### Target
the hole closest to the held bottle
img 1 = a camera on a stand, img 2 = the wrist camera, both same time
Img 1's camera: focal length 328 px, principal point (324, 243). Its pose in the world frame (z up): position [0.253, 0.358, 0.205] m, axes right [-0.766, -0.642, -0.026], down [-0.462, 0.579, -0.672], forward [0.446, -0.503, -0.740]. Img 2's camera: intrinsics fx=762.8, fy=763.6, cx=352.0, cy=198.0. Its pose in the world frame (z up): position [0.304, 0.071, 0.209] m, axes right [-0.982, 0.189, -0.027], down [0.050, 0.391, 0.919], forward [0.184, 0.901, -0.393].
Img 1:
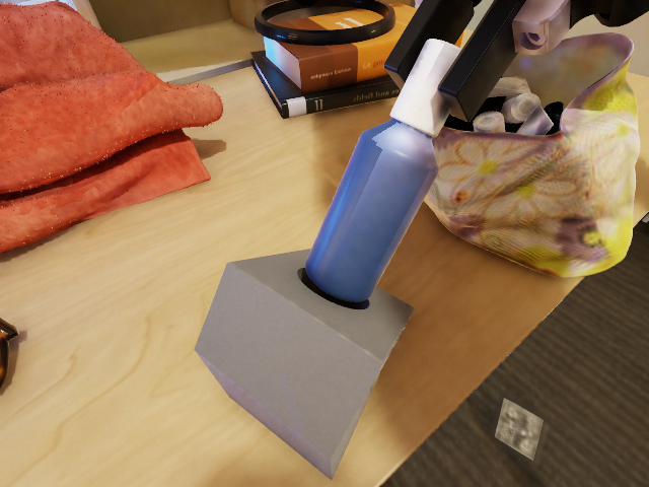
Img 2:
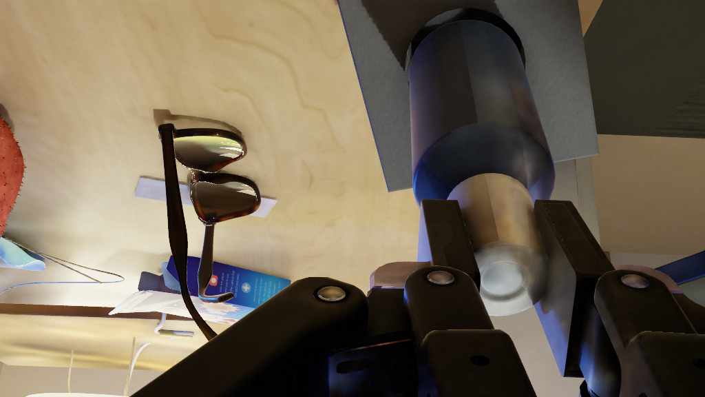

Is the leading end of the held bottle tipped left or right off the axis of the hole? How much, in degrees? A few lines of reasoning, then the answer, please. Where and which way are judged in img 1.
Leading end at (337, 280)
50 mm back along its center line: (384, 189)
If it were straight, that would be at (381, 186)
The difference has a component of 3.2 px right
At about 2.26 px/mm, that's 3.2 / 2.26 = 1.4 mm
Its back end leans asin(1.4 / 50) = 2° that way, so its leading end points left
Answer: left, 2°
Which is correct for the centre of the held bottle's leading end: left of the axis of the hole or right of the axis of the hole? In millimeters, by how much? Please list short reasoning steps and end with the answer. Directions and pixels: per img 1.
Leading end at (337, 280), hole at (333, 287)
Gap along the axis ≈ 3.8 mm
Pushed straight in, it lands at (333, 286)
Its miss has a component of 0.2 px right
Scale that way ≈ 2.03 px/mm
Offset = 0.2 / 2.03 = 0.1 mm
Answer: right, 0.1 mm
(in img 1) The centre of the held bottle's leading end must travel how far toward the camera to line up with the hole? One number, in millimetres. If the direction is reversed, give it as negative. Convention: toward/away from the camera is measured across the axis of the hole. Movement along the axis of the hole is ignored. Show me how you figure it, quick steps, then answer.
Img 1: leading end at (337, 280), hole at (333, 287)
Img 2: leading end at (464, 69), hole at (464, 66)
Let g be the gap along the axis, d the offset away from img 1's camera, and s the offset to the right in img 1
s ≈ 0.1 mm
In img 1 it looks 3.7 mm out along the axis: 0.94 g + 0.33 d = 3.7
In img 2 it looks 0.8 mm out along the axis: 0.28 g - 0.84 d - 0.46 s = 0.8
Solving: g = 3.8 mm, d = 0.3 mm
Answer: 0.3
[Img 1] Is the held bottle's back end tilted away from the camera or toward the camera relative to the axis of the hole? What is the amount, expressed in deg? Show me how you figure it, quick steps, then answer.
If it were straight, the held bottle would be seen about 72° from end-on
It's seen about 62° from end-on
Its back end leans 72 - 62 = 10° toward the camera, so its leading end points away from the camera
Answer: toward, 10°
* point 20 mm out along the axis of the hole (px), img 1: (350, 251)
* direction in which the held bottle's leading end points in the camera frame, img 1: [-0.39, 0.83, 0.40]
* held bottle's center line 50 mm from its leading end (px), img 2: (481, 148)
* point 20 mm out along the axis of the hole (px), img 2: (463, 85)
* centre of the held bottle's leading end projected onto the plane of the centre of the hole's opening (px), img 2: (464, 65)
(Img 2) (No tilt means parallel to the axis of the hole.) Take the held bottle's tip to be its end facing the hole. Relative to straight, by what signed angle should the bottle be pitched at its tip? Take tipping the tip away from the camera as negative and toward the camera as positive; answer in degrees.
-8°
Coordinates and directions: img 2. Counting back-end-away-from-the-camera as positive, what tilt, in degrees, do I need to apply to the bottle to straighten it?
-8 degrees
